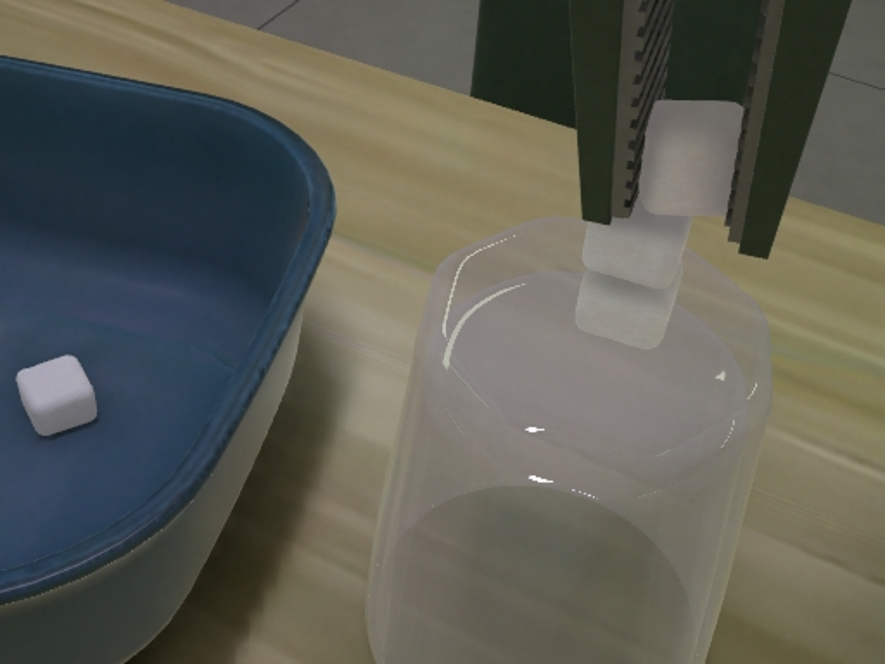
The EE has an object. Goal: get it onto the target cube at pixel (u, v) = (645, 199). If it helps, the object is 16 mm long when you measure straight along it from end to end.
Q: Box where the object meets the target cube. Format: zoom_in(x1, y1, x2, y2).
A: zoom_in(570, 80, 860, 370)
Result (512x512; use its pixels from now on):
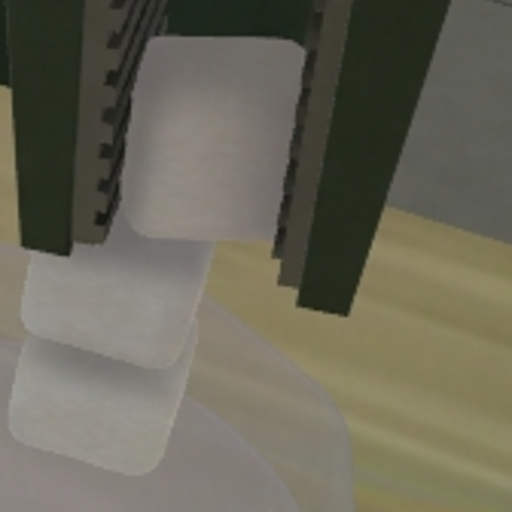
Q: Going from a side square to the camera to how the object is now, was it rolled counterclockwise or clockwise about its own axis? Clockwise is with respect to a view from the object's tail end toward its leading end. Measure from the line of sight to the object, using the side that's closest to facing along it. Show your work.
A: Across its leading end, its midline runs from [120, 212] to [286, 217]
Square to the camera, that would run from [120, 203] to [287, 227]
So it's rolled about 13° counterclockwise
Answer: Counterclockwise
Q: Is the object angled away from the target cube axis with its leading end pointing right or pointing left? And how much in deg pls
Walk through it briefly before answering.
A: Leading end at [203, 215]
10 mm back along its center line: [219, 121]
If it were straight, that would be at [226, 127]
The difference has a component of 8.6 px left
At about 11.14 px/mm, that's 8.6 / 11.14 = 0.8 mm
Its tail end leans asin(0.8 / 10) = 5° that way, so its leading end points right
Answer: 5 degrees right
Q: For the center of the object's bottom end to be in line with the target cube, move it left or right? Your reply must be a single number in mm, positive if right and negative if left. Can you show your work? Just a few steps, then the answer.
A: Leading end at [203, 215], target cube at [133, 211]
Gap along the axis ≈ 1.9 mm
Pushed straight on, it lands at [199, 231]
Its miss has a component of 68.7 px right
Scale that way ≈ 10.64 px/mm
Offset = 68.7 / 10.64 = 6.5 mm
Answer: -6.5
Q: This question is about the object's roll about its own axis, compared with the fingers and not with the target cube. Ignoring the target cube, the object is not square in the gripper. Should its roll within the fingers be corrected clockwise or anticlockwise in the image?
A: Clockwise
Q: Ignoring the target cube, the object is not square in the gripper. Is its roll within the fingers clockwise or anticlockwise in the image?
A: Anticlockwise
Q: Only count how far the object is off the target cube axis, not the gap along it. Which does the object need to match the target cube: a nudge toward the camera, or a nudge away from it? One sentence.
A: It needs a nudge away from the camera.
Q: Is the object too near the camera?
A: Yes
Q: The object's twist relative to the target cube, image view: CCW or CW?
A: CCW
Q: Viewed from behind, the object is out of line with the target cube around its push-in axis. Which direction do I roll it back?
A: Clockwise
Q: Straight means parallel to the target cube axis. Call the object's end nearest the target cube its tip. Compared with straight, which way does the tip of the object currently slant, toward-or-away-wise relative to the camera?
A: Toward the camera
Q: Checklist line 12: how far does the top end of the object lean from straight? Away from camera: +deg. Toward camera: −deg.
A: 5°
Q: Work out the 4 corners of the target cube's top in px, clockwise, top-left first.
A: [77, 149], [225, 189], [192, 277], [37, 234]
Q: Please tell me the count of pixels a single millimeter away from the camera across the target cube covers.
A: 6.1
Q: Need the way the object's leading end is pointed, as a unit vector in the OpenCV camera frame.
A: [-0.02, 0.79, 0.61]
